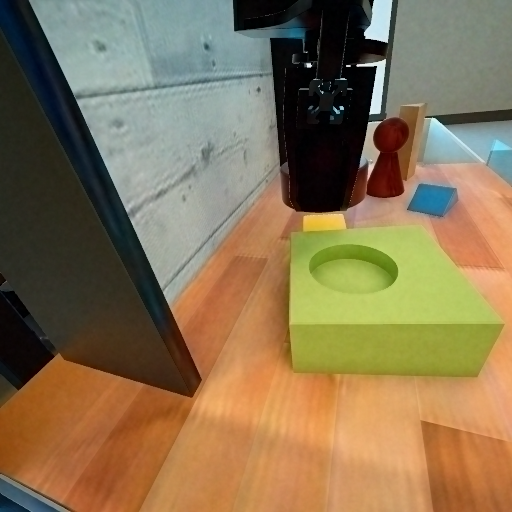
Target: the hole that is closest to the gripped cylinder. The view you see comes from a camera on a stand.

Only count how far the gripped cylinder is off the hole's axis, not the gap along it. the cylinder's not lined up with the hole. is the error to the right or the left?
to the left

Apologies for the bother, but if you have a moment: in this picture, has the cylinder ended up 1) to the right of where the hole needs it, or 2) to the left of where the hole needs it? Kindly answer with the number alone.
2

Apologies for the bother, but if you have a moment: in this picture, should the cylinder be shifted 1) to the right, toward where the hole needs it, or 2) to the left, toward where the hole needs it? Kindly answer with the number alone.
1

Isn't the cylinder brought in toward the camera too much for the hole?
No

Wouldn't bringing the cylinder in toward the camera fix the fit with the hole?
Yes

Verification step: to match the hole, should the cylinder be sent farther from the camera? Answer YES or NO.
NO
